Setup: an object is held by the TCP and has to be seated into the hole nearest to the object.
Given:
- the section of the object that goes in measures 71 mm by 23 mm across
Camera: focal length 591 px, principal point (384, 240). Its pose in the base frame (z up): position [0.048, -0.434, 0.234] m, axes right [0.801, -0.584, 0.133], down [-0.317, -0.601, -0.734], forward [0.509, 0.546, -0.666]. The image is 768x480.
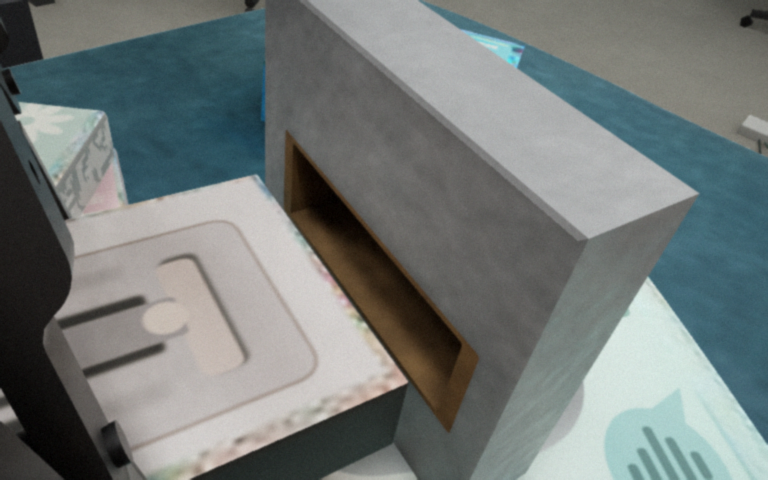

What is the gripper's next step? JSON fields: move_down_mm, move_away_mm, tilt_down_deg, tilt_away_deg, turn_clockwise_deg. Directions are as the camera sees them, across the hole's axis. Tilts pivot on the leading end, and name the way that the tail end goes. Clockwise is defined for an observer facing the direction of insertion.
{"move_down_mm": -3.6, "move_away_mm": -3.5, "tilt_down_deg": 0, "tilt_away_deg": -1, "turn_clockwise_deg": 0}
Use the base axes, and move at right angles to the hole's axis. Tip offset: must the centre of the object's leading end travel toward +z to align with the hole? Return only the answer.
Yes
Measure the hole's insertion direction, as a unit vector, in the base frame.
[1.00, -0.07, 0.00]
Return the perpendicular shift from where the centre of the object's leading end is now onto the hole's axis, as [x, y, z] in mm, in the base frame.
[0.0, 0.6, 5.0]
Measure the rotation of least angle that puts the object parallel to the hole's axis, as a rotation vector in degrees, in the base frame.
[0, 1, 0]
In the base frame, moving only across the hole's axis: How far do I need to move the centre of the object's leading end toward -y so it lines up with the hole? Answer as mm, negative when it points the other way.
-0.6
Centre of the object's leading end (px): (319, 295)
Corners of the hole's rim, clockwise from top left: (293, 142), (462, 344), (437, 413), (290, 214)
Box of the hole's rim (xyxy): [290, 142, 462, 413]
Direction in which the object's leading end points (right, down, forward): [0.84, -0.29, 0.46]
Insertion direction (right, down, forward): [0.84, -0.28, 0.47]
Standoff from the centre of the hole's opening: 10.5 mm
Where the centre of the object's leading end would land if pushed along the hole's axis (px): (358, 281)
